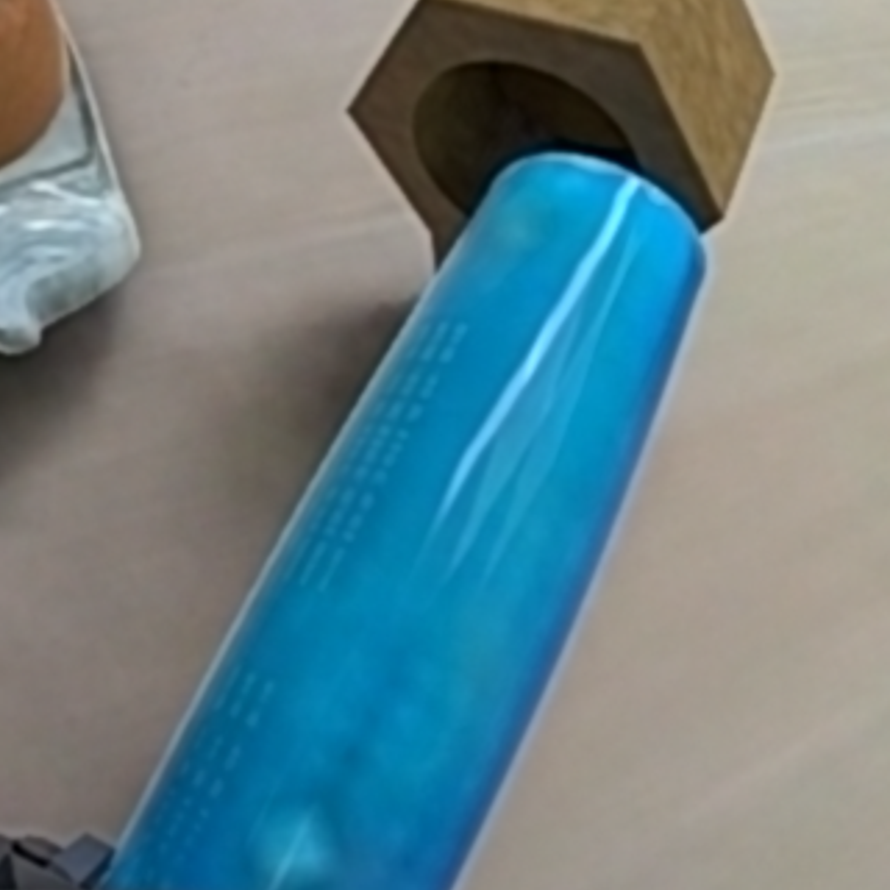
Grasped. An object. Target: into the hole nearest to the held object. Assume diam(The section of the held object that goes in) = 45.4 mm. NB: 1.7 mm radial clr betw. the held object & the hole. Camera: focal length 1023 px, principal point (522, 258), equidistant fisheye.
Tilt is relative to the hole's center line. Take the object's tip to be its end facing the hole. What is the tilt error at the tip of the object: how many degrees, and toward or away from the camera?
6° toward the camera
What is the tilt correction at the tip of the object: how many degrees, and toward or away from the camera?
6° away from the camera
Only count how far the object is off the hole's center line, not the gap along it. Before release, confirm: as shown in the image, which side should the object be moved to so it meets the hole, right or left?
Left
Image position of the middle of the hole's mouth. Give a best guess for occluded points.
(524, 162)
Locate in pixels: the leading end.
(599, 232)
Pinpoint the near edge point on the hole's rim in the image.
(563, 79)
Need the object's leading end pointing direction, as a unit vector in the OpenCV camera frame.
[0.40, -0.76, 0.52]
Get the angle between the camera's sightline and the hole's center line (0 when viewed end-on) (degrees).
48°
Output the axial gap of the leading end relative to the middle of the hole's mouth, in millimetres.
9.4 mm
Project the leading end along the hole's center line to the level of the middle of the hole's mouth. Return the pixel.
(615, 199)
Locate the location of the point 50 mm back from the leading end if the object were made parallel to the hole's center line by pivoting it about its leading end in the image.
(493, 447)
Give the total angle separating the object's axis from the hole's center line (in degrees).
6°
